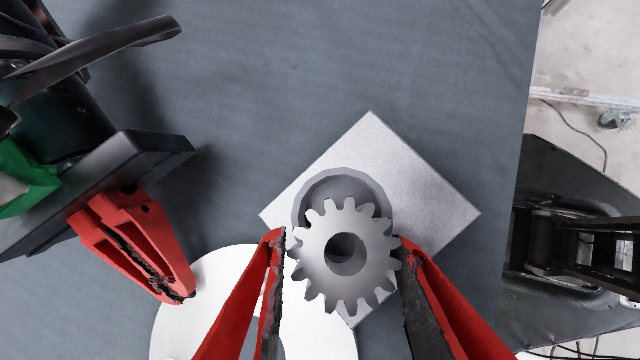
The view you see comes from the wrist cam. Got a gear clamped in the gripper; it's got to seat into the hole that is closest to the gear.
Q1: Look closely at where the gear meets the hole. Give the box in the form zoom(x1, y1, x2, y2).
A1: zoom(220, 140, 440, 360)
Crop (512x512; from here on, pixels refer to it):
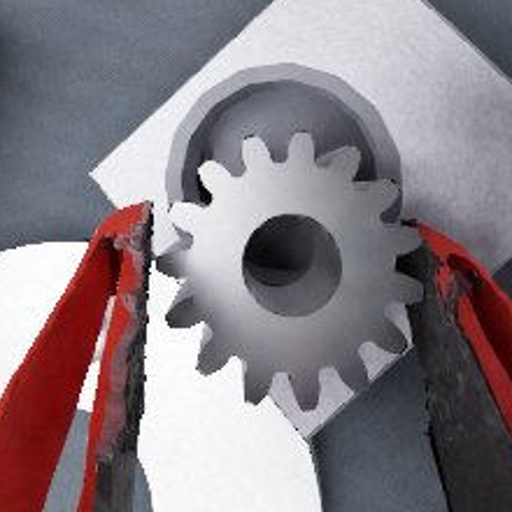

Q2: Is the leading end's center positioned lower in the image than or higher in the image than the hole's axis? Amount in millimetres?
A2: 13 mm lower

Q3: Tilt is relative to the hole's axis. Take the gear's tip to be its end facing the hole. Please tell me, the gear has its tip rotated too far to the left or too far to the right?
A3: Too far to the left.

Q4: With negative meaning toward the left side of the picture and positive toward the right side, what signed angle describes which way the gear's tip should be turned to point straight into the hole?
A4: +9.8°

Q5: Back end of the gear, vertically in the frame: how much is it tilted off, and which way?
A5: 3.0°, up

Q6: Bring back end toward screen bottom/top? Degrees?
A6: Toward screen bottom, 3.0°
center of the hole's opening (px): [279, 179]
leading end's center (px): [277, 248]
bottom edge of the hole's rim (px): [280, 285]
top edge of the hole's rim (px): [278, 79]
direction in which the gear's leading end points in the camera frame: [-0.01, 0.18, 0.98]
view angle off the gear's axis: 7.5°

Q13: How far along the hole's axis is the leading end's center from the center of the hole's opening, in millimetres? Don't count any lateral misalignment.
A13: Unclear when looking along the axis: probably 0 to 12 mm. A look from the side would settle it.
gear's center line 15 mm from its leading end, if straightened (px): [270, 261]
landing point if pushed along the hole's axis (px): [279, 242]
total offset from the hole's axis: 13 mm
